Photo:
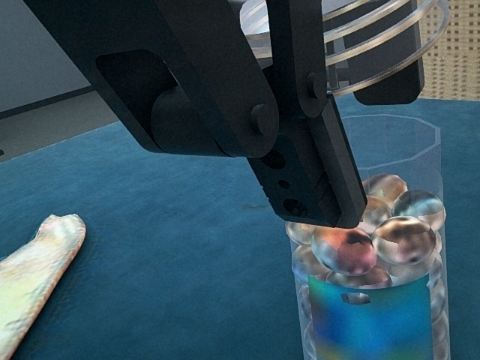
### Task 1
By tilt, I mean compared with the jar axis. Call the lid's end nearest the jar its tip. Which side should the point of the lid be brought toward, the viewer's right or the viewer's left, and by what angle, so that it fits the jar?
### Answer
The viewer's left, 11°
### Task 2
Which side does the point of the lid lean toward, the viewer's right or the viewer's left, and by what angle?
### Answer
The viewer's right, 11°
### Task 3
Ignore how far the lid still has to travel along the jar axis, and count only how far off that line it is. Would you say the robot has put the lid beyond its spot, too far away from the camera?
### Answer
No
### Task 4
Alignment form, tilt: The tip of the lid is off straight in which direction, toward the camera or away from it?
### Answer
The tip is off straight by 14° away from the camera.
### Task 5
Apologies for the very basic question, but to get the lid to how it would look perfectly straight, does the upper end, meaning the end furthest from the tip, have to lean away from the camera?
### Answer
Yes
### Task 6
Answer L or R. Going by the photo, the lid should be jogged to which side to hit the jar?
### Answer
R
